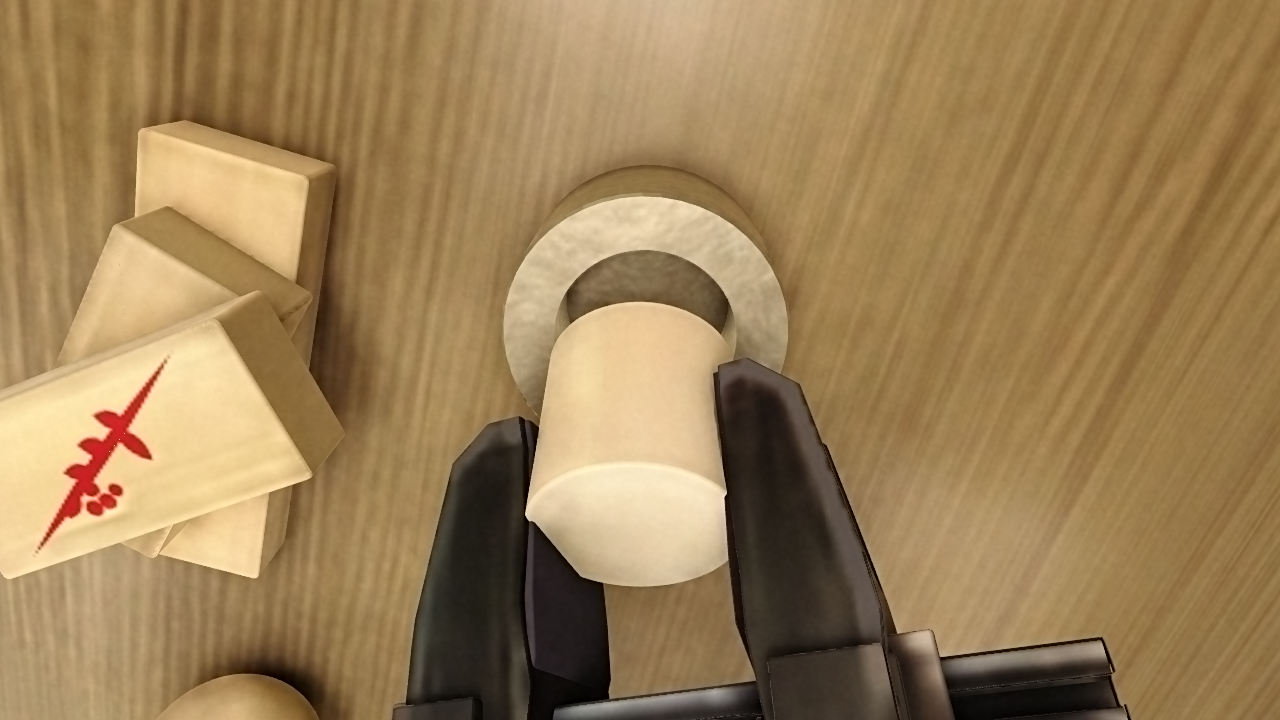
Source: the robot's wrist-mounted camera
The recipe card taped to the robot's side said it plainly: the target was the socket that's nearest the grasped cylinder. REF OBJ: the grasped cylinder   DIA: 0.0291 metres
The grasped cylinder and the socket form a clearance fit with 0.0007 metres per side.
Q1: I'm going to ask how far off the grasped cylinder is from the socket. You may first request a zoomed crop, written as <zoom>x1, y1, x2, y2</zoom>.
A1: <zoom>380, 220, 780, 620</zoom>
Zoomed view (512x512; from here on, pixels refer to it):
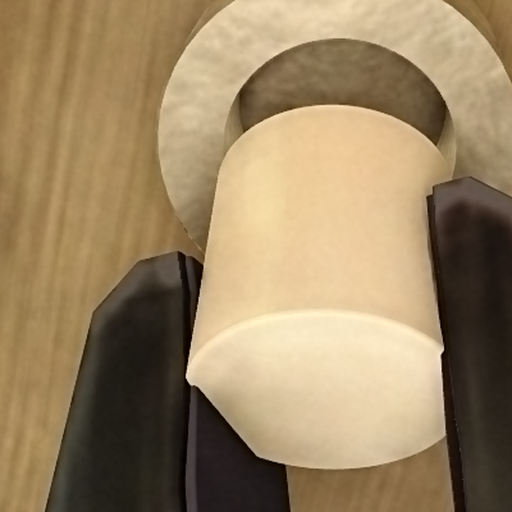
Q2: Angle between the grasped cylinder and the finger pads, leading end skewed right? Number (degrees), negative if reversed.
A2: 0
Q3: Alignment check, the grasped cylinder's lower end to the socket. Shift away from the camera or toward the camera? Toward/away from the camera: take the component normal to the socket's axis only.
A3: toward
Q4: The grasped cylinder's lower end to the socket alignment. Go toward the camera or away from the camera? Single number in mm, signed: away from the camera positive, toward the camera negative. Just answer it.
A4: -2
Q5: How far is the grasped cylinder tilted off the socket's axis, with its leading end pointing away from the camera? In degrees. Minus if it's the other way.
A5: -22
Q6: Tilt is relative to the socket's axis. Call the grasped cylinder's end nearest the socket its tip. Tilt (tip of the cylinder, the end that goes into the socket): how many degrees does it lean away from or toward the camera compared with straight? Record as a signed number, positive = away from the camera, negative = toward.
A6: -22°
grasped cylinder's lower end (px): [335, 192]
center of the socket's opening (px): [339, 152]
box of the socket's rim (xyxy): [223, 39, 455, 255]
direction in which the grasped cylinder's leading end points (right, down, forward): [0.03, -0.71, 0.71]
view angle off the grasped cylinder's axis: 46°
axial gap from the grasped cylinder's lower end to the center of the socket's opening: 8 mm
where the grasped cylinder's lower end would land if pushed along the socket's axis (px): [337, 167]
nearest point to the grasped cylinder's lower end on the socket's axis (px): [337, 176]
